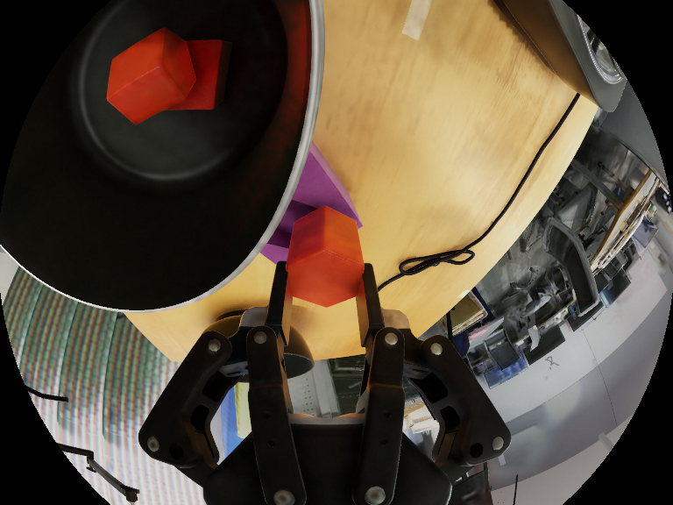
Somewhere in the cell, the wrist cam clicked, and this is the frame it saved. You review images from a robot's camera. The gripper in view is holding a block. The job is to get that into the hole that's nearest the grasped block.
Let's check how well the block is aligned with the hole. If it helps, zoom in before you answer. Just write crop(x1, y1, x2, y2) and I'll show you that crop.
crop(210, 90, 440, 320)
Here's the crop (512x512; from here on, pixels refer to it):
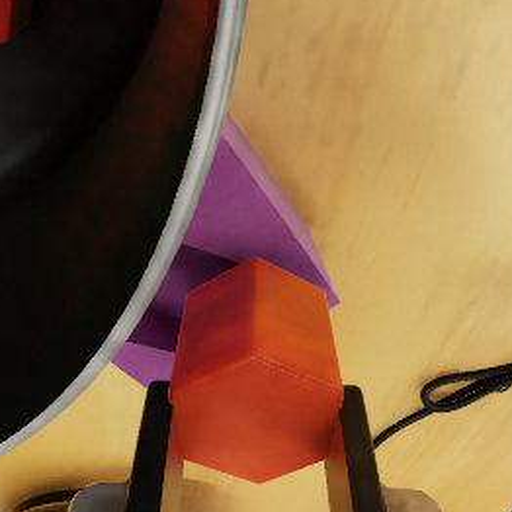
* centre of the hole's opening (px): (177, 303)
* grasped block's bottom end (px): (256, 322)
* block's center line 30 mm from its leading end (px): (256, 397)
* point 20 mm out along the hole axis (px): (182, 355)
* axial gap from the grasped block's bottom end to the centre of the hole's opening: 7.7 mm
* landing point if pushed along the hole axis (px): (252, 304)
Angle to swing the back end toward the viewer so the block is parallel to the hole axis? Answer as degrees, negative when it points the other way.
-9
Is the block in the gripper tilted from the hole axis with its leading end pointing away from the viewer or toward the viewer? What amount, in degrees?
away, 9°
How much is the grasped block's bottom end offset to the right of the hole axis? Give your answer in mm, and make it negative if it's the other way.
20.8
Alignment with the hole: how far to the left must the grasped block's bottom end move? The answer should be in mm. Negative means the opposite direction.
20.8
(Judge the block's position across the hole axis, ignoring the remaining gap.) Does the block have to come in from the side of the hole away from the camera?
Yes
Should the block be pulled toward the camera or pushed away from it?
pulled
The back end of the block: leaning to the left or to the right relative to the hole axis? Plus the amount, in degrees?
left, 9°
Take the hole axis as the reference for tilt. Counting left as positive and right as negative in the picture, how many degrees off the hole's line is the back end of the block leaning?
9°
